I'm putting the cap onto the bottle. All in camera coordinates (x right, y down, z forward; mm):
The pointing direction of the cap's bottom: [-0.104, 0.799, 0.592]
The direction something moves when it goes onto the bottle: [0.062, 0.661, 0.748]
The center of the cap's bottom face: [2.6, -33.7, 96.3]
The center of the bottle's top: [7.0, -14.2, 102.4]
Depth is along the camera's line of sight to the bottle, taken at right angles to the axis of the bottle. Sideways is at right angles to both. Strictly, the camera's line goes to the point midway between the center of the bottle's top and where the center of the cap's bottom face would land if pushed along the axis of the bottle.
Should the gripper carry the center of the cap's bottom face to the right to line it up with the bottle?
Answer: Yes

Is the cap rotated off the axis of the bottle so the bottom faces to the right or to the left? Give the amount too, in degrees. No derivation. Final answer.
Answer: Left, 9°

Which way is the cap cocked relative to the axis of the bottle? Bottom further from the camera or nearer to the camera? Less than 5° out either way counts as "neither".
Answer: Nearer

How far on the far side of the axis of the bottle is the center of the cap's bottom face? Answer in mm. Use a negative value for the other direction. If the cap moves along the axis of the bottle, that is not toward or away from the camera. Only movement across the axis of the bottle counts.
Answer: 10.5
